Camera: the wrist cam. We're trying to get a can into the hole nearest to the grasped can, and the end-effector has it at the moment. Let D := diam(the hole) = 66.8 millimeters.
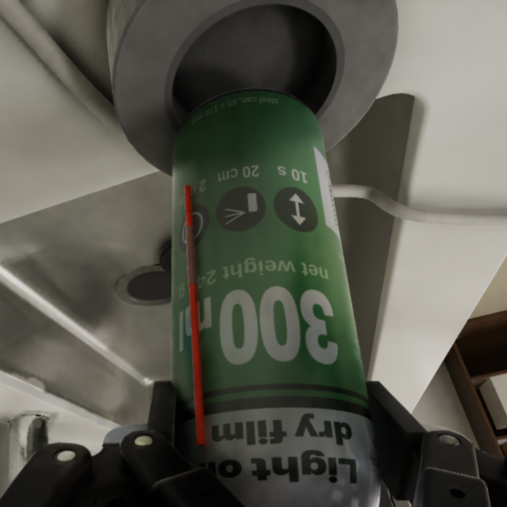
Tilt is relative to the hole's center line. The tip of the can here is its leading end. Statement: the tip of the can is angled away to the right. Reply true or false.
true

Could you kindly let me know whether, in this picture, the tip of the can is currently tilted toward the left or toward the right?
The tip is tilted toward the right.

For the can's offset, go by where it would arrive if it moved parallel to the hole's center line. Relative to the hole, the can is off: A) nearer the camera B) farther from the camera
B

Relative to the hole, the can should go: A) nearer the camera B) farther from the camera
A
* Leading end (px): (246, 147)
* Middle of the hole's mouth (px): (253, 89)
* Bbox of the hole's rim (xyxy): [172, 4, 336, 152]
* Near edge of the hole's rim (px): (234, 12)
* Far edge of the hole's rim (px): (268, 147)
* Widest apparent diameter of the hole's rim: 175 px
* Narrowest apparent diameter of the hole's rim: 136 px
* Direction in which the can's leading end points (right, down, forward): [-0.01, -0.90, 0.43]
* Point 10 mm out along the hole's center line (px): (258, 107)
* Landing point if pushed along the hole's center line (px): (243, 139)
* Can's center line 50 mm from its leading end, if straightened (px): (270, 238)
